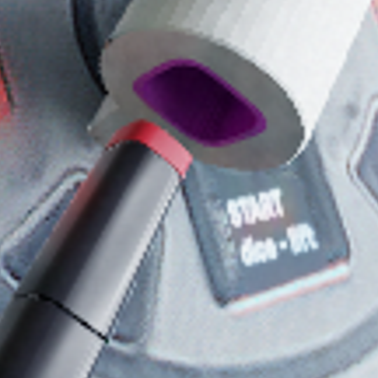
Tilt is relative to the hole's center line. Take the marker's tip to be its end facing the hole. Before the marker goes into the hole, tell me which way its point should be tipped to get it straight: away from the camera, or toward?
Toward

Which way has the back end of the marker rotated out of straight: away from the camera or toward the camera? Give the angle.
Toward the camera, 2°

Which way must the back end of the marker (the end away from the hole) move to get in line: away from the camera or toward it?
Away from the camera

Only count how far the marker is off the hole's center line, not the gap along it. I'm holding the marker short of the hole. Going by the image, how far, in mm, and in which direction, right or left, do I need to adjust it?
4 mm, right

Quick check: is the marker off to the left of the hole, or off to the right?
It's off to the left.

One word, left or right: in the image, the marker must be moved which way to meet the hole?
right
